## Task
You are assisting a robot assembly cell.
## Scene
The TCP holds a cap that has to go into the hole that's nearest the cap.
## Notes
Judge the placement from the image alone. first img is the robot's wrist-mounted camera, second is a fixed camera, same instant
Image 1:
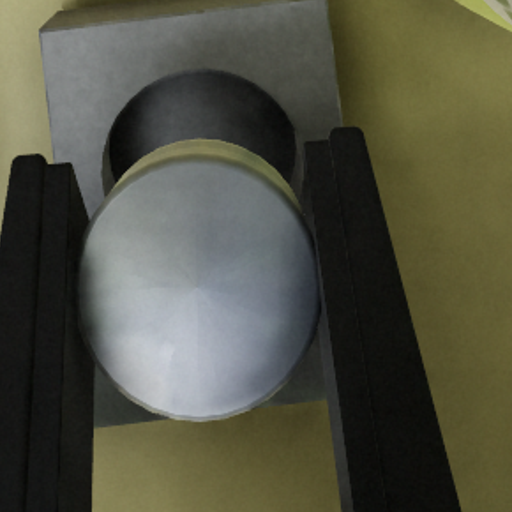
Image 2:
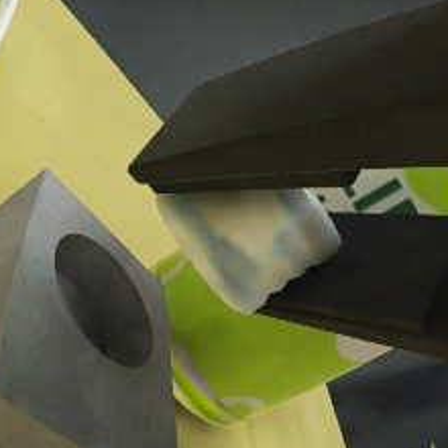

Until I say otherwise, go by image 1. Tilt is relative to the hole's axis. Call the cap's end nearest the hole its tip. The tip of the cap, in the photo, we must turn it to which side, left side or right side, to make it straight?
left
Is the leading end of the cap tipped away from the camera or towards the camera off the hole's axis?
Away
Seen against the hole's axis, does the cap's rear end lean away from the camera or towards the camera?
Towards
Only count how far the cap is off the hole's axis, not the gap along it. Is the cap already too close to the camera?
No
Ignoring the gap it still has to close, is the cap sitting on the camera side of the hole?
No
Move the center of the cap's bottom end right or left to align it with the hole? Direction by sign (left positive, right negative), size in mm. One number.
0
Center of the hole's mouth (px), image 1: (202, 170)
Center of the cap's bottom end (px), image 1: (202, 249)
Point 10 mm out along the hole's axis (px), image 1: (202, 190)
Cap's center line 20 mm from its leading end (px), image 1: (197, 283)
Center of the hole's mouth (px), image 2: (107, 298)
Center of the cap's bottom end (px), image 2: (199, 254)
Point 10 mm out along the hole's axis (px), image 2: (145, 275)
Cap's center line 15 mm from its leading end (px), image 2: (264, 206)
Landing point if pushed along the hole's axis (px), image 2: (105, 310)
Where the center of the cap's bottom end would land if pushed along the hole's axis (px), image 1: (202, 197)
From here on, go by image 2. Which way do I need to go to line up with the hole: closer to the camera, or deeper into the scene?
Deeper into the scene.
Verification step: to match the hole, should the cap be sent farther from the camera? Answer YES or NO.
YES
